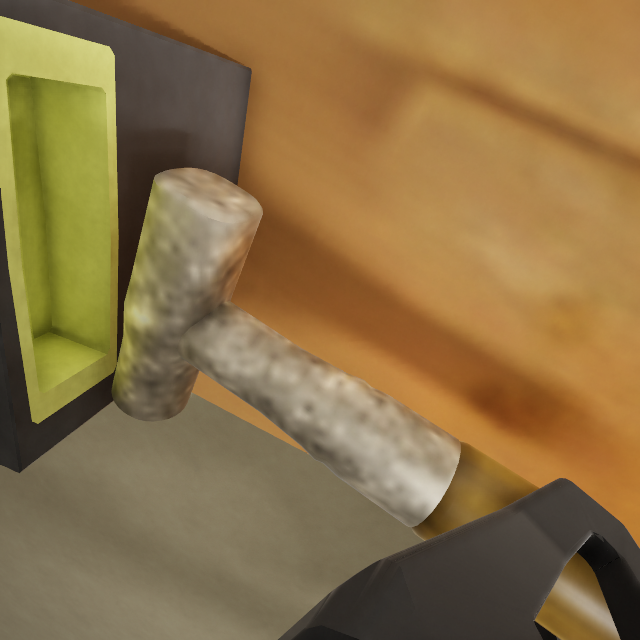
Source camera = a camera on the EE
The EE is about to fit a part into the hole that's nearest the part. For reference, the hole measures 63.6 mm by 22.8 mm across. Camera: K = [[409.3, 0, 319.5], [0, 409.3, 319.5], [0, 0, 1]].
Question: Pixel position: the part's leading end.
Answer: (141, 286)

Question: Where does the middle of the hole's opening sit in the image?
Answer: (71, 250)

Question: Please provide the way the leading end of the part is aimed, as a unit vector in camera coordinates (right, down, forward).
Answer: [-0.84, -0.54, 0.11]

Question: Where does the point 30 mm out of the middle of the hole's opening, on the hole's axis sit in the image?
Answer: (197, 293)

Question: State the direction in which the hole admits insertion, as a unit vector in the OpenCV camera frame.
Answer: [-0.94, -0.32, 0.16]

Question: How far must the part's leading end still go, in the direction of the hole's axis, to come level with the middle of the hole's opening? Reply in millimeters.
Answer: 9.4 mm

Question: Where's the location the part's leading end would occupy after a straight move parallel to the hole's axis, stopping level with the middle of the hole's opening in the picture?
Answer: (108, 274)

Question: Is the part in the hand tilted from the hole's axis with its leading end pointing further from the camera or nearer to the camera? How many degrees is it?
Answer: Nearer, 3 degrees

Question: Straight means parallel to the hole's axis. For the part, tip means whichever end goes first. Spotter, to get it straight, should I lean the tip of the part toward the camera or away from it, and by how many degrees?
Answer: Away from the camera, 3°

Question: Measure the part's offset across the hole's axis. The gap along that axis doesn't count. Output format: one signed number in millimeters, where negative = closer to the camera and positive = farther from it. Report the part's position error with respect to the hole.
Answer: 13.6

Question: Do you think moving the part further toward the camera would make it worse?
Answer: No

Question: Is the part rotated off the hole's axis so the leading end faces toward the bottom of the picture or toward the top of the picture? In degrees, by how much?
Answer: Up, 14 degrees

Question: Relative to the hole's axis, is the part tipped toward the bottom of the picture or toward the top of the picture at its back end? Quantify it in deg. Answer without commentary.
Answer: Down, 14 degrees

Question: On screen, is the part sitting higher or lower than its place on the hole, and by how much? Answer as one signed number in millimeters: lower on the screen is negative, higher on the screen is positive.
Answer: -2.4 mm

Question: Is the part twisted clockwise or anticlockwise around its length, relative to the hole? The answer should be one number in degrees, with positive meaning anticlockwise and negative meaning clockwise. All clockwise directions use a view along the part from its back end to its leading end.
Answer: 3

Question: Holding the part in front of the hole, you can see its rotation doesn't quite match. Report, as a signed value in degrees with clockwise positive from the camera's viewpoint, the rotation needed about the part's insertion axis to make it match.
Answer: +3 degrees
